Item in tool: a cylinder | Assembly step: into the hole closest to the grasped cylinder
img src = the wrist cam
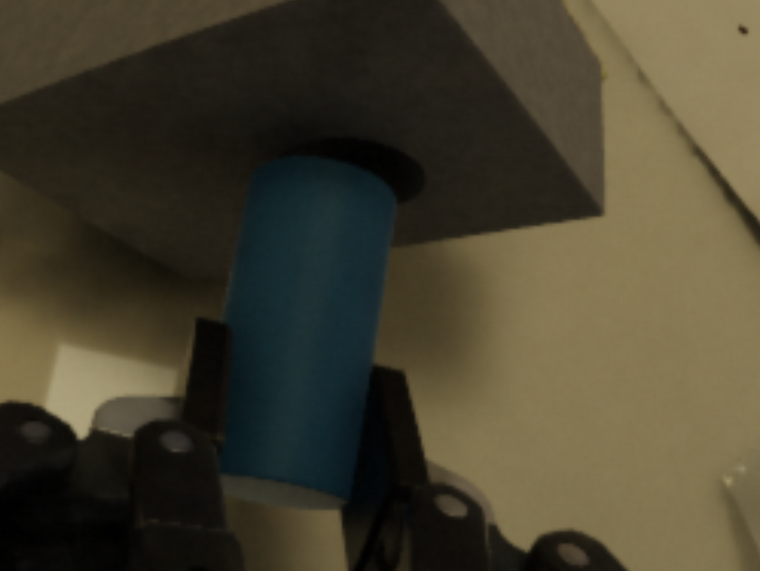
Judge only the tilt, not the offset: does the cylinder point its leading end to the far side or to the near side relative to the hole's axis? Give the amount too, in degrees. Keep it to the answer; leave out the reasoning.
0°
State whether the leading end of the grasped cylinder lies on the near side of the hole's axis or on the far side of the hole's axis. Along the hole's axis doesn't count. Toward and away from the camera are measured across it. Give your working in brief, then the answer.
Leading end at (323, 191), hole at (350, 175)
Gap along the axis ≈ 6.5 mm
Pushed straight in, it lands at (326, 162)
Its miss has a component of 10.2 px to the near side
Scale that way ≈ 2.37 px/mm
Offset = 10.2 / 2.37 = 4.3 mm
So: Near side
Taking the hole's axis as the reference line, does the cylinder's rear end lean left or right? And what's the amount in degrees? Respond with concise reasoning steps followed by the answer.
Leading end at (323, 191)
50 mm back along its center line: (279, 443)
If it were straight, that would be at (294, 445)
The difference has a component of 15.1 px left
At about 5.66 px/mm, that's 15.1 / 5.66 = 2.7 mm
Its rear end leans asin(2.7 / 50) = 3° that way, so its leading end points right
So: Left, 3°
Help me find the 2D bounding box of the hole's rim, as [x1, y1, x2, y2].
[276, 137, 426, 209]
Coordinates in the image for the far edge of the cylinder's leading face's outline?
(320, 222)
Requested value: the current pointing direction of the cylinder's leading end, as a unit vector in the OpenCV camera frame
[0.16, -0.93, 0.32]
